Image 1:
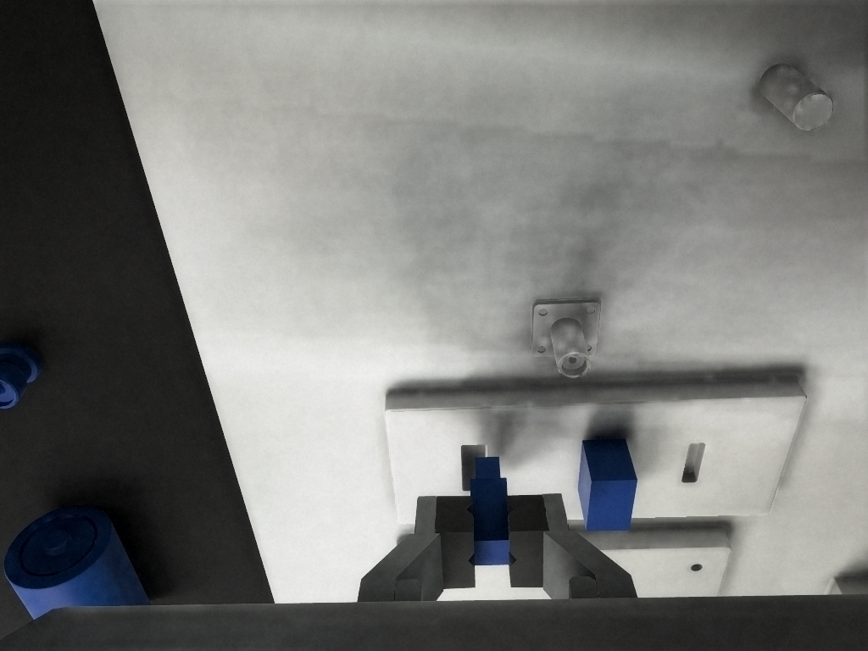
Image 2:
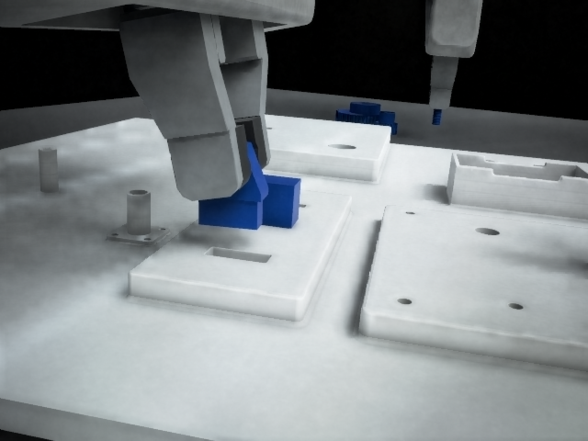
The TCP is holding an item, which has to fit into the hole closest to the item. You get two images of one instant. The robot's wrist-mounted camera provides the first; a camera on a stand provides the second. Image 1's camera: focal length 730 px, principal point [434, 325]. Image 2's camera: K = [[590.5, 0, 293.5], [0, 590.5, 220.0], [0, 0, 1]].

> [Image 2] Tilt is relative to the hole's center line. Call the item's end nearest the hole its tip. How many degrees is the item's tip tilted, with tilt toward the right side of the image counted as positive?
2°

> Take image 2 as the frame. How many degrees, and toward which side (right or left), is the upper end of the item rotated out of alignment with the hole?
2° to the left

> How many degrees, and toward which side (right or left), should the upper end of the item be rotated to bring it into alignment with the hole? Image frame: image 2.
2° to the right

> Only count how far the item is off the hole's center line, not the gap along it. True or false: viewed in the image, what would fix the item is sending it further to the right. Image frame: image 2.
True

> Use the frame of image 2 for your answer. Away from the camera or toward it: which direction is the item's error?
Away from the camera.

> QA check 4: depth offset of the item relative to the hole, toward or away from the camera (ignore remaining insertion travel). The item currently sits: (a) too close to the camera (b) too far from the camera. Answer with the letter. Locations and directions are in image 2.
b
